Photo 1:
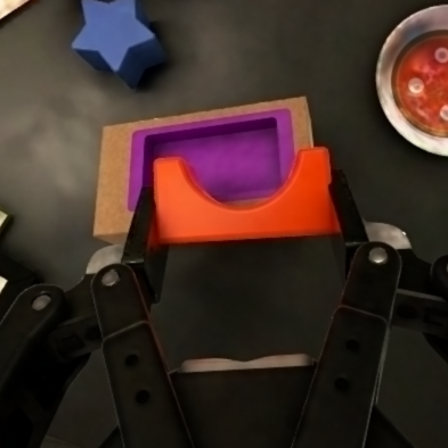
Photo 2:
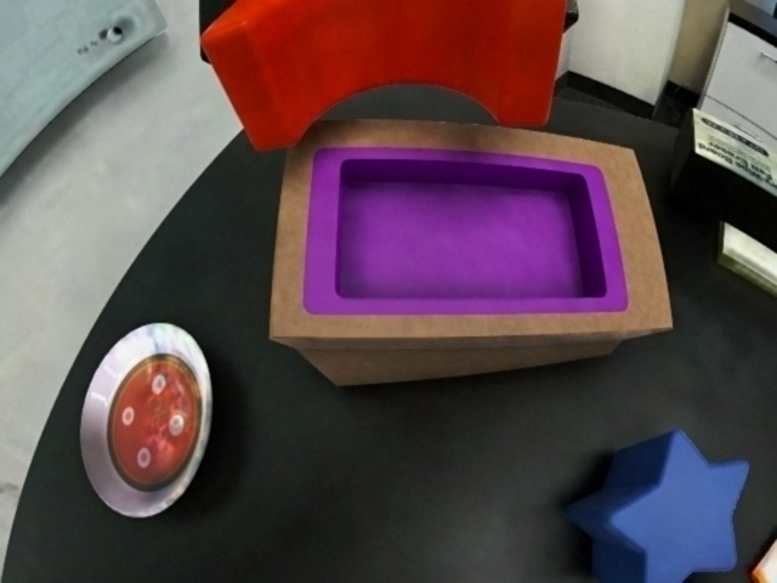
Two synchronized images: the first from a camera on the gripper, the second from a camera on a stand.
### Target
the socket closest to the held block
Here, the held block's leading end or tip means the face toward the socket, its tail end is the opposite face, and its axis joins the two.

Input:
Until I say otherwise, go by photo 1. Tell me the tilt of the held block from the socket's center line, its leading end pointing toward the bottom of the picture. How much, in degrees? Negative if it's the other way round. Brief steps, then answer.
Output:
Leading end at (245, 199)
20 mm back along its center line: (243, 196)
If it were straight, that would be at (233, 184)
The difference has a component of 12.3 px toward the bottom of the picture
At about 2.65 px/mm, that's 12.3 / 2.65 = 4.6 mm
Its tail end leans asin(4.6 / 20) = 13° that way, so its leading end points toward the top of the picture
Answer: -13
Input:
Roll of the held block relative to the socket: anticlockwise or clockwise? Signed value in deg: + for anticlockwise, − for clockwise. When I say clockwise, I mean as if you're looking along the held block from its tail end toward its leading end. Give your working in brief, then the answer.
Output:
Across its leading end, its midline runs from (171, 204) to (321, 194)
Matched to the socket, that would run from (171, 204) to (321, 193)
So it's rolled about 1° clockwise
Answer: -1
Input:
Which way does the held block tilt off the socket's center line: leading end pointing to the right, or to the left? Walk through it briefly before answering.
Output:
Leading end at (245, 199)
20 mm back along its center line: (243, 196)
If it were straight, that would be at (233, 184)
The difference has a component of 9.6 px to the right
At about 2.7 px/mm, that's 9.6 / 2.7 = 3.6 mm
Its tail end leans asin(3.6 / 20) = 10° that way, so its leading end points to the left
Answer: left
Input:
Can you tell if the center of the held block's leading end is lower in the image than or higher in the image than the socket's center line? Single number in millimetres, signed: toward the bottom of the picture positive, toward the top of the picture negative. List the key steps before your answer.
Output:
Leading end at (245, 199), socket at (208, 160)
Gap along the axis ≈ 14.5 mm
Pushed straight in, it lands at (253, 208)
Its miss has a component of 52.2 px toward the bottom of the picture
Scale that way ≈ 2.12 px/mm
Offset = 52.2 / 2.12 = 24.6 mm
Answer: 24.6
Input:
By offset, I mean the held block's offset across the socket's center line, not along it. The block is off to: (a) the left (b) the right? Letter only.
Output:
b
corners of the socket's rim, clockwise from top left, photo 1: (144, 135), (276, 116), (281, 188), (141, 203)
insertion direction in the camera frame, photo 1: [0.25, 0.37, 0.90]
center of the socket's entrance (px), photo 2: (480, 225)
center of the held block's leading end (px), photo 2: (396, 95)
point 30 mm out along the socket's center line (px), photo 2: (527, 152)
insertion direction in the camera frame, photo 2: [-0.03, 0.23, 0.97]
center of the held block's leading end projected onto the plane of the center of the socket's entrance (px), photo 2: (393, 134)
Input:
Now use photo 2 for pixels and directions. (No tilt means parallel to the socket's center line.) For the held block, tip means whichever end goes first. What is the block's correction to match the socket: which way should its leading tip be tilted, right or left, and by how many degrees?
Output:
Left, 13 degrees
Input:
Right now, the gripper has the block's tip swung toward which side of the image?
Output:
Right
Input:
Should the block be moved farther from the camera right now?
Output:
No
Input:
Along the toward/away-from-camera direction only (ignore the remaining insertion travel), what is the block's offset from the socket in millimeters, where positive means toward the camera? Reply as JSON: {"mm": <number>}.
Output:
{"mm": -18.3}
